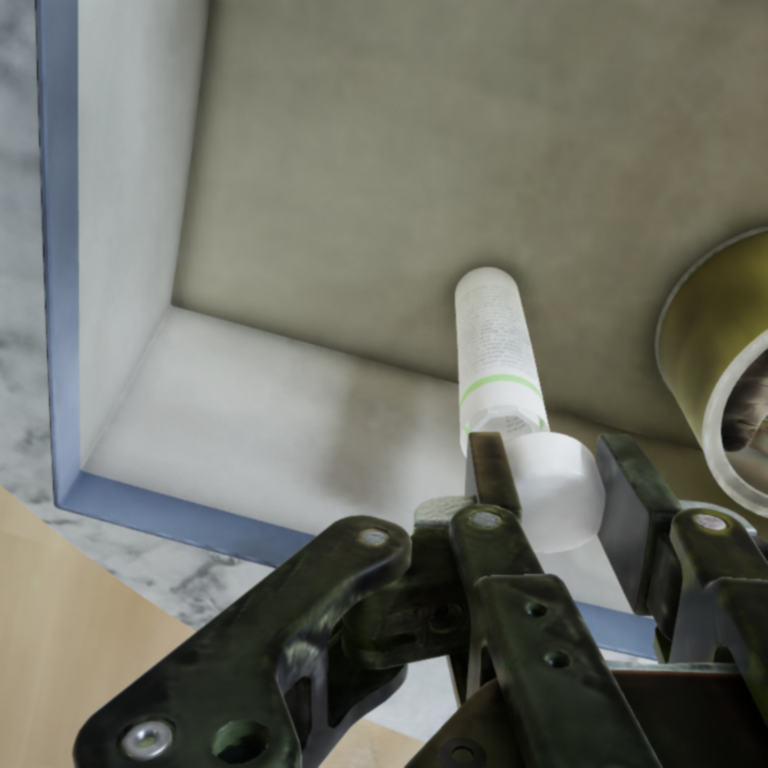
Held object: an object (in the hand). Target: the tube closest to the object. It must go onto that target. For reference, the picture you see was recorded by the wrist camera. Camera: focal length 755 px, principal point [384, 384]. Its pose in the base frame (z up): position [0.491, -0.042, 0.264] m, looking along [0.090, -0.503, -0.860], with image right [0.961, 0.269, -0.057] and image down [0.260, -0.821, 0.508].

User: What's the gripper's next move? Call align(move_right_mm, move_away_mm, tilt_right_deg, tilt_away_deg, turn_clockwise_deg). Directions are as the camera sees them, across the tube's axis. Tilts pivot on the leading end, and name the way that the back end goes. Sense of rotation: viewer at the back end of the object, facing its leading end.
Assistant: align(-7.4, 7.9, -1, 1, 0)

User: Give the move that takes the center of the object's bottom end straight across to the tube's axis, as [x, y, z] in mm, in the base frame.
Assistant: [-2.7, -10.5, 0.0]

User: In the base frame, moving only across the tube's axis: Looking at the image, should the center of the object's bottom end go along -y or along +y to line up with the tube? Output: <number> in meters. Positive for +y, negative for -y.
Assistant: -0.0105

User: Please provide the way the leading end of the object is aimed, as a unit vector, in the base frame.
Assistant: [0.00, -0.02, -1.00]

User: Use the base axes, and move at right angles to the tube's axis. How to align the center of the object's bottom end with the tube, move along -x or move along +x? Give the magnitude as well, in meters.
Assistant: 0.0027 m -x
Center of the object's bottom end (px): [542, 474]
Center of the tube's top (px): [505, 440]
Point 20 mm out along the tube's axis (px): [512, 488]
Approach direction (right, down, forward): [0.06, -0.51, 0.86]
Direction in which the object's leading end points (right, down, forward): [0.05, -0.49, 0.87]
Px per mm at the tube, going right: 3.8
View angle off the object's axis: 37°
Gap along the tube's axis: 0.0267 m
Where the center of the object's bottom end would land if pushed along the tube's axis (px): [529, 411]
